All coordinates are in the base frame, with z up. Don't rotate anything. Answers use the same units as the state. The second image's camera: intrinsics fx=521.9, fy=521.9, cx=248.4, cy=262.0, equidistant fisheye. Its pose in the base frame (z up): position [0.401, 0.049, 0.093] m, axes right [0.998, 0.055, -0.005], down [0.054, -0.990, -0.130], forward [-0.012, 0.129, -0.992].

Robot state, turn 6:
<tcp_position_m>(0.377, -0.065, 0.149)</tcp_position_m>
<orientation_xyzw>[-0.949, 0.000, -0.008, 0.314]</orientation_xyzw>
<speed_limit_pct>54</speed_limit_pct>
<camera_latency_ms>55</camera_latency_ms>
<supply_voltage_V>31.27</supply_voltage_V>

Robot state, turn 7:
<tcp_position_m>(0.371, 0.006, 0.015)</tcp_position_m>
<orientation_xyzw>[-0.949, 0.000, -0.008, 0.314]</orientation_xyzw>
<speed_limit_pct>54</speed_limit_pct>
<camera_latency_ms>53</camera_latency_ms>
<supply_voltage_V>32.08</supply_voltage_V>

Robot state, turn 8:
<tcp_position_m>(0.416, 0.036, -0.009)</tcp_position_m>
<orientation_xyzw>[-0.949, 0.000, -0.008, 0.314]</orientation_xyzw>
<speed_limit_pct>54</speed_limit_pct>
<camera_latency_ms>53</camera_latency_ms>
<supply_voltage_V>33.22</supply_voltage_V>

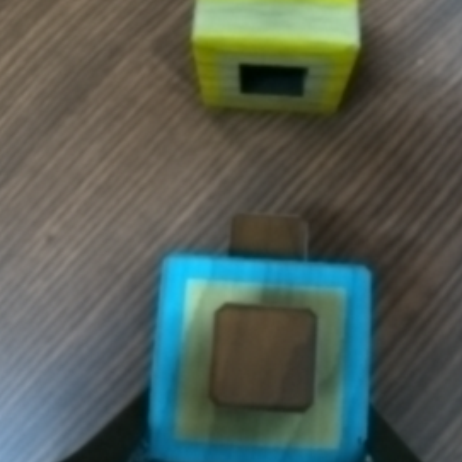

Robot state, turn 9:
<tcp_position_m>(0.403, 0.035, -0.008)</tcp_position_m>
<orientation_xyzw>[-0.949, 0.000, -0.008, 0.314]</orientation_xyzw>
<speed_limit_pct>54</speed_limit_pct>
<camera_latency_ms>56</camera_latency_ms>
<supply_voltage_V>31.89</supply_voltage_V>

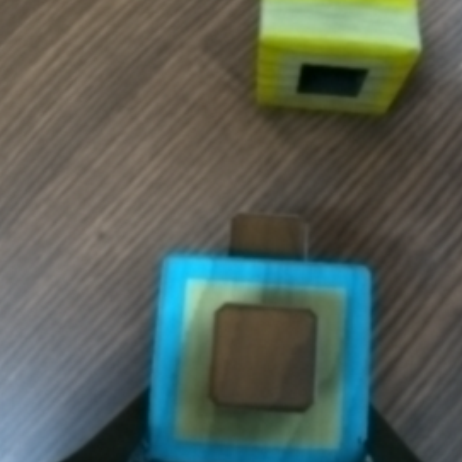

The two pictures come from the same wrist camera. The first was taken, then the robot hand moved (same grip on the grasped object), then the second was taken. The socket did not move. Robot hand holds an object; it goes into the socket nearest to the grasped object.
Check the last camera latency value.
56 ms
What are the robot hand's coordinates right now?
(0.403, 0.035, -0.008)
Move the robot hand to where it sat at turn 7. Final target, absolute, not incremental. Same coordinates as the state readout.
(0.371, 0.006, 0.015)
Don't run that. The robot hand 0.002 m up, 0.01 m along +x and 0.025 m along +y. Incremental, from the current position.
(0.010, 0.025, 0.002)
